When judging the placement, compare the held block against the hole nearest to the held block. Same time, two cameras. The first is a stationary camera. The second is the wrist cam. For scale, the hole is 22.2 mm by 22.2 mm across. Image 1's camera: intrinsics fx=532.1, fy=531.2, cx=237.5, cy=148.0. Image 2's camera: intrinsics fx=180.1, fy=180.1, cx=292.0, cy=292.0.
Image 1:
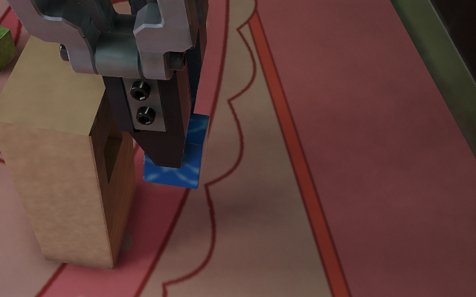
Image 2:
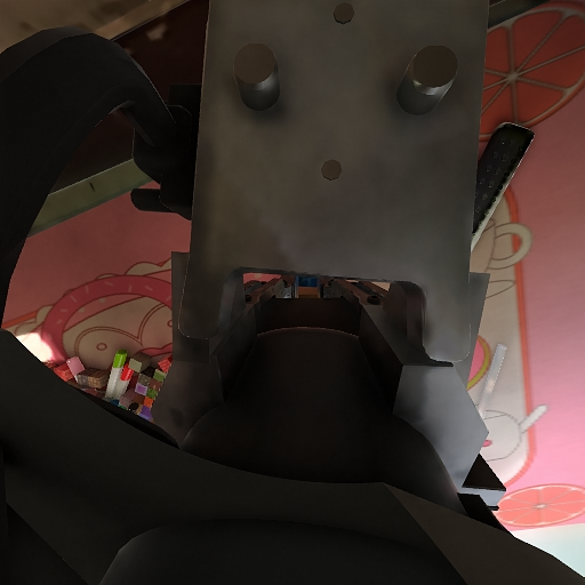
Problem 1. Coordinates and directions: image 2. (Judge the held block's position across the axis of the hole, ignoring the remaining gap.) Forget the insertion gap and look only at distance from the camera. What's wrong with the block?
Too close to the camera.
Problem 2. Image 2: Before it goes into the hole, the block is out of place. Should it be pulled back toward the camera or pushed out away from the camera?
Pushed out
